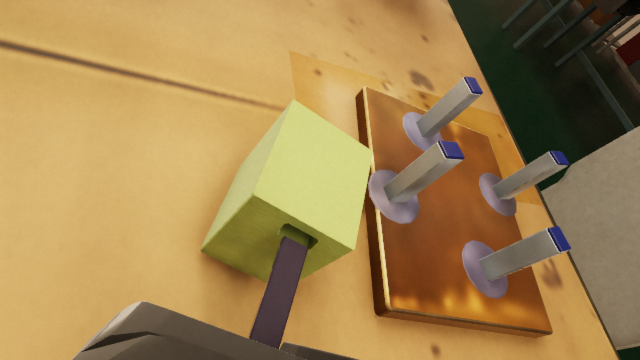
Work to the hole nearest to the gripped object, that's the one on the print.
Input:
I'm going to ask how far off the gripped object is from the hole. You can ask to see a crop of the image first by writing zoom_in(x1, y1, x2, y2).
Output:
zoom_in(210, 150, 420, 360)
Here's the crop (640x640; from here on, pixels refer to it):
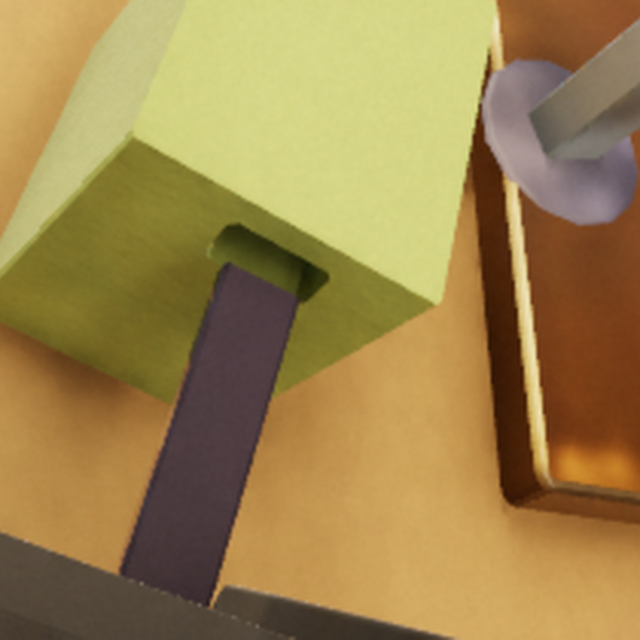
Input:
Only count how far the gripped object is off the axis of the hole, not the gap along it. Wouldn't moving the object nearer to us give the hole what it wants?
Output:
No
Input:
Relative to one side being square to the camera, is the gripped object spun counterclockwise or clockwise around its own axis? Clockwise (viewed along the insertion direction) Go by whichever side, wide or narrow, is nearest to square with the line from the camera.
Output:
clockwise
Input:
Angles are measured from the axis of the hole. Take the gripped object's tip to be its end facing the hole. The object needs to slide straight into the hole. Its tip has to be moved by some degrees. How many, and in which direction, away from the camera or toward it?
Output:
3 degrees, away from the camera.
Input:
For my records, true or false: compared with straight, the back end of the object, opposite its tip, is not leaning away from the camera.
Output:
False
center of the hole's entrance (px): [267, 265]
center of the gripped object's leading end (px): [259, 283]
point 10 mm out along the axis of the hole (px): [243, 344]
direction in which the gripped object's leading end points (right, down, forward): [0.24, -0.76, 0.60]
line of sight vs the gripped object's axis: 63°
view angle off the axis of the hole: 59°
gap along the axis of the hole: 3.8 mm
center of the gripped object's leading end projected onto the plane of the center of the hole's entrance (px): [268, 253]
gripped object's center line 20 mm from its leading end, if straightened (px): [206, 459]
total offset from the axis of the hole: 2.4 mm
